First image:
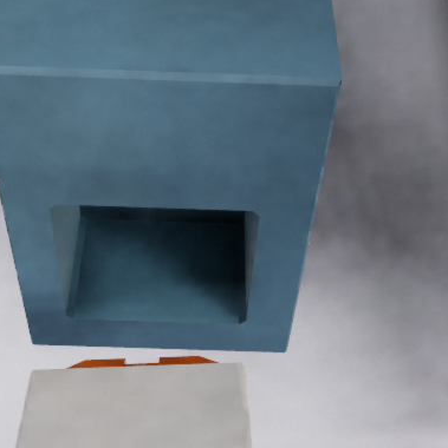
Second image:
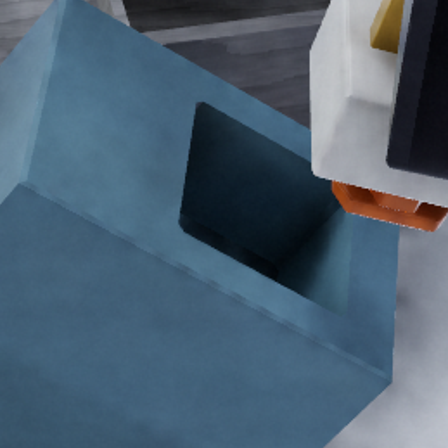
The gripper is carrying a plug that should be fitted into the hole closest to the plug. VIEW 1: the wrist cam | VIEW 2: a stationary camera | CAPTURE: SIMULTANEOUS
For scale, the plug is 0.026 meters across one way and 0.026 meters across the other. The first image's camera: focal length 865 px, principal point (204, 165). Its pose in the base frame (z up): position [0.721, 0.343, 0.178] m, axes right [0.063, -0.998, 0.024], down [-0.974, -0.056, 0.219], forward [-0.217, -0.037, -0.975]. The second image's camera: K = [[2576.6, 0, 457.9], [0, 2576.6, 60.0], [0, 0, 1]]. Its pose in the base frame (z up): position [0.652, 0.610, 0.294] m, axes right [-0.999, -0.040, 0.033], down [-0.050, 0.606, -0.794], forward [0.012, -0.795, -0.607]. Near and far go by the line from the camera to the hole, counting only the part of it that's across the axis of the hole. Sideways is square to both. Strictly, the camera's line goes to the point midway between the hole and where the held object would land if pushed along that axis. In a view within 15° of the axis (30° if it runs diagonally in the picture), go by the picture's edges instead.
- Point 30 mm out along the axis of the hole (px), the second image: (400, 70)
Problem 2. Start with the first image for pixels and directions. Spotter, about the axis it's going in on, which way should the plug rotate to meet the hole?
Clockwise
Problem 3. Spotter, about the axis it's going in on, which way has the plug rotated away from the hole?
Counterclockwise
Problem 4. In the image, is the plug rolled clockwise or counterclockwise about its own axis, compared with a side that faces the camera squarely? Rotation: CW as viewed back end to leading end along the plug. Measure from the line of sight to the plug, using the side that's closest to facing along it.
Counterclockwise
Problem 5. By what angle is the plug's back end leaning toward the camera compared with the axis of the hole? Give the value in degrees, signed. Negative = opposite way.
+16.6
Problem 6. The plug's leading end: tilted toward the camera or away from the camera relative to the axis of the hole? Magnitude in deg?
Away, 16.6°
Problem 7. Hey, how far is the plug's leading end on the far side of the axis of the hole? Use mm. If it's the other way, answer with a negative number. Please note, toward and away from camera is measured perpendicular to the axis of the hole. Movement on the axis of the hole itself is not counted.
+8.5
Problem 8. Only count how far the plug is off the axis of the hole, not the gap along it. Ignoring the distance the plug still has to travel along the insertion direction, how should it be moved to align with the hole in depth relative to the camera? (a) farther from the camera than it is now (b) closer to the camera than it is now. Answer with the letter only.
b
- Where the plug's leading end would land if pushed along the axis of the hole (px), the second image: (321, 237)
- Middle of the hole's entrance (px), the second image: (270, 207)
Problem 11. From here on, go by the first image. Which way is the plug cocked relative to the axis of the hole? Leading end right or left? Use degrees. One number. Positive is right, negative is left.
-0.5
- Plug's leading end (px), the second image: (385, 171)
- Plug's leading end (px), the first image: (146, 398)
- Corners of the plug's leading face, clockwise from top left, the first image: (58, 357), (225, 351), (228, 436), (72, 442)
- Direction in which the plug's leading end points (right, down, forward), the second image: [-0.35, 0.75, 0.57]
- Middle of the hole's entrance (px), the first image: (155, 269)
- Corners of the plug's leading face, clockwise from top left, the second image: (327, 106), (437, 133), (445, 239), (330, 212)
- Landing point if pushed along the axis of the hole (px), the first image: (152, 303)
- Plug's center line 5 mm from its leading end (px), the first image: (144, 427)
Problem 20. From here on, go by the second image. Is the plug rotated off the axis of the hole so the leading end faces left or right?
Right
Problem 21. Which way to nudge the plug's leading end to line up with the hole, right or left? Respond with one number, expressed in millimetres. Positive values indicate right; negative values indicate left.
-7.9
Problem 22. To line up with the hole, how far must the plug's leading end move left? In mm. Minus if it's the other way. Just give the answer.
+7.9
